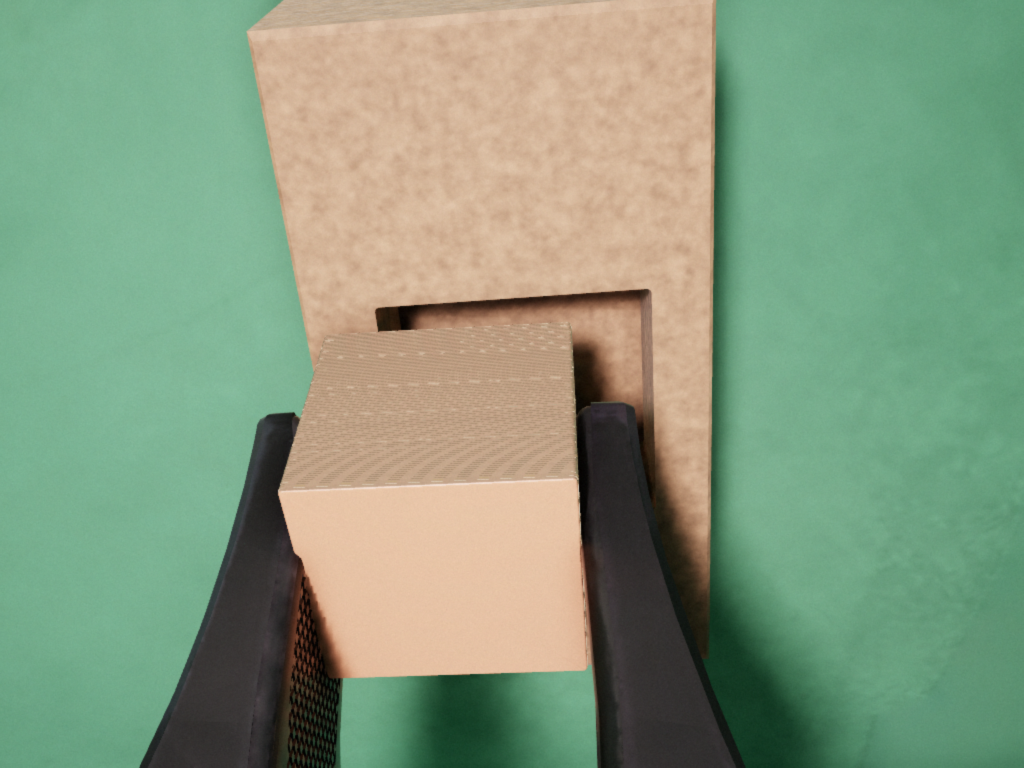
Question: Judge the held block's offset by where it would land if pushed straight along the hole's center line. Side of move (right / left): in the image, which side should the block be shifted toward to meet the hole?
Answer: Right
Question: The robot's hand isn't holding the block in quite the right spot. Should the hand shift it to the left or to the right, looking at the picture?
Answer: It should shift it to the right.
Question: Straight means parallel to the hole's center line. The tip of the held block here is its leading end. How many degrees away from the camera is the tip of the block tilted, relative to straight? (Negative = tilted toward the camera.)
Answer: -7°
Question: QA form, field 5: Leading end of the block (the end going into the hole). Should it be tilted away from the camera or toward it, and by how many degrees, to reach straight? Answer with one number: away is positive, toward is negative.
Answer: 7°
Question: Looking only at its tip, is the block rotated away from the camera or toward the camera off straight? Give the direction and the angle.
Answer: Toward the camera, 7°
